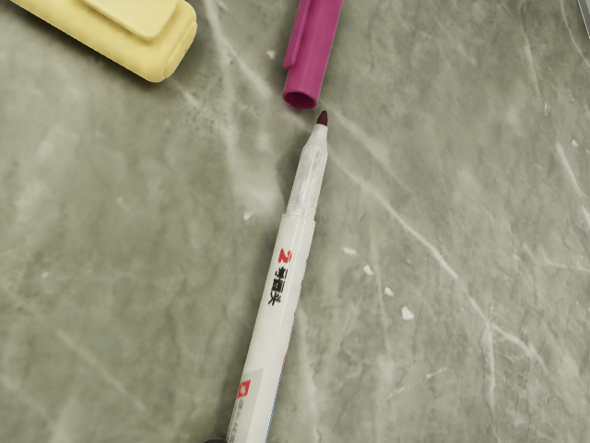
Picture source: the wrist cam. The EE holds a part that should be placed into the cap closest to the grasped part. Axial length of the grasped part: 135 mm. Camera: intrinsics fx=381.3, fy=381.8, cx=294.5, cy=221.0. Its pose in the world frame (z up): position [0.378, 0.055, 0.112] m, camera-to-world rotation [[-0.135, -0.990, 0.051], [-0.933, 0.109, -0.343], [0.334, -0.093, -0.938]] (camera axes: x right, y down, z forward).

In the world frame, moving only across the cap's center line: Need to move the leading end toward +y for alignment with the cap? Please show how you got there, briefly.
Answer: Move to the right ≈ -8.4 mm, along [-0.36, -0.89, 0.28]
Move further from the camera ≈ -1.7 mm, along [-0.10, -0.26, -0.96]
y: -8.4 × -0.89 + -1.7 × -0.26 = 7.9 mm
Answer: yes
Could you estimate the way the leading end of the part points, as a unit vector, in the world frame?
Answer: [0.92, -0.38, -0.01]
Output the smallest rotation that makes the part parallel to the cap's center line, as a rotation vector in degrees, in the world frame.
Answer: [0, -1, 0]
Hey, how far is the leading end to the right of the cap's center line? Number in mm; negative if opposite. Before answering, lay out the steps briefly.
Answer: Leading end at [325, 110], cap at [299, 100]
Gap along the axis ≈ 0.4 mm
Pushed straight in, it lands at [325, 109]
Its miss has a component of 27.2 px to the right
Scale that way ≈ 3.25 px/mm
Offset = 27.2 / 3.25 = 8.4 mm
Answer: 8.4
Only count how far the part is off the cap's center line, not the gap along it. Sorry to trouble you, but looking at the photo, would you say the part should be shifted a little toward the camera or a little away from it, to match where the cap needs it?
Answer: toward
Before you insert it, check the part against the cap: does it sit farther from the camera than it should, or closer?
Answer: Farther
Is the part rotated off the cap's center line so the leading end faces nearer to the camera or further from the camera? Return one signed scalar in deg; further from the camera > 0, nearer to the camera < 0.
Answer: 1
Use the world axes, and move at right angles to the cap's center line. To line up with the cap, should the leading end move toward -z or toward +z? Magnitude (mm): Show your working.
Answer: Move to the right ≈ -8.4 mm, along [-0.36, -0.89, 0.28]
Move further from the camera ≈ -1.7 mm, along [-0.10, -0.26, -0.96]
z: -8.4 × 0.28 + -1.7 × -0.96 = -0.7 mm
Answer: 0.7 mm -z
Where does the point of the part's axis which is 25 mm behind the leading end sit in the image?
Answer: [306, 186]
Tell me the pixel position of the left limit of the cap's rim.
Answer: [284, 96]
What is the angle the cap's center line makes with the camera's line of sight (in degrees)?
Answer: 63
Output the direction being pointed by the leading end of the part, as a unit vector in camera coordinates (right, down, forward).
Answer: [0.23, -0.96, 0.18]
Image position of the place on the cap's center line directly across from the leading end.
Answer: [299, 101]
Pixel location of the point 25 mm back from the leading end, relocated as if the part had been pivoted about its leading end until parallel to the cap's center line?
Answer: [307, 186]
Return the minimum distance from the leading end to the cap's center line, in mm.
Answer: 8.5
